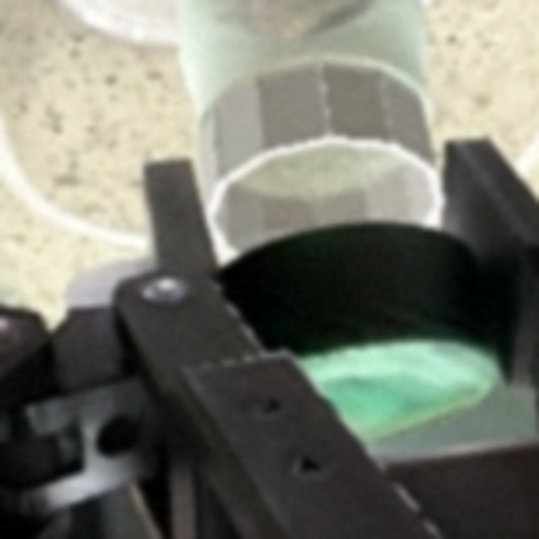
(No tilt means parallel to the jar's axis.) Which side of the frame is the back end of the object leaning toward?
Right

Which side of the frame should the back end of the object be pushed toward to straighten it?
Left

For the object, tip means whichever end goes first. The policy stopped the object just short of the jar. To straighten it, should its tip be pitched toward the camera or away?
Its tip should be pitched away from the camera.

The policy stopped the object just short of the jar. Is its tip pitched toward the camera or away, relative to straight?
Its tip is pitched toward the camera.

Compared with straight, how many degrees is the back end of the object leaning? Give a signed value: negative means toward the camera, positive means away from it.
+5°
